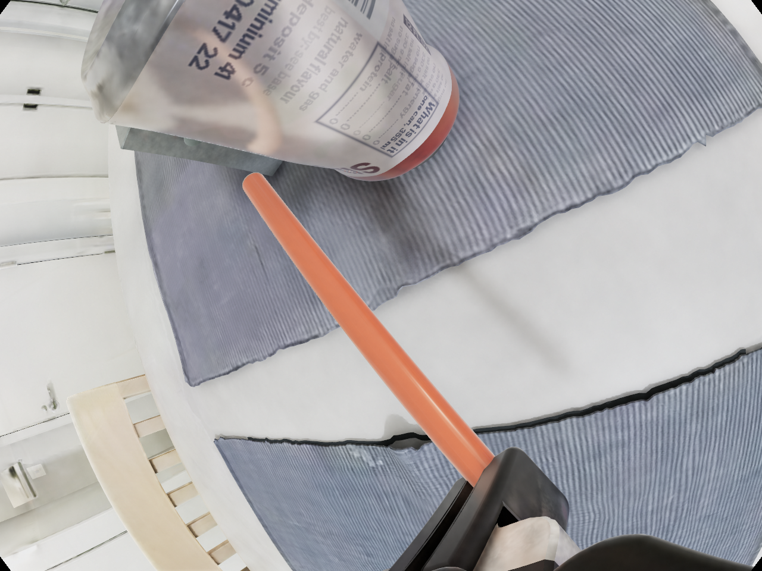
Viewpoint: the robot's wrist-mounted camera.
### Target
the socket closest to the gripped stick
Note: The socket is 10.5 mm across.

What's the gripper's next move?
Swing the gripped stick's back end 10° away from the camera, pivoting on its leading end. Shift the gripped stick 9 mm left and 5 mm away from the camera. Then slide it straight in.
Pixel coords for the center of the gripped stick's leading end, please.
x=253, y=182
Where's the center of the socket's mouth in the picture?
x=195, y=135
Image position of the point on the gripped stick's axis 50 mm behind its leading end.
x=332, y=288
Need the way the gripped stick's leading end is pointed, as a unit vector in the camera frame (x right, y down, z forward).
[-0.61, -0.70, 0.37]
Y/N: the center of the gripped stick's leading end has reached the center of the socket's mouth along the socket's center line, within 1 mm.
no
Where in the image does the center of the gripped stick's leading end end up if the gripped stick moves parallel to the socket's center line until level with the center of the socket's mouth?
x=207, y=116
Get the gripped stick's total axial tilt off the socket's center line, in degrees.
10°
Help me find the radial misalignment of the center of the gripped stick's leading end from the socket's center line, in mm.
10 mm
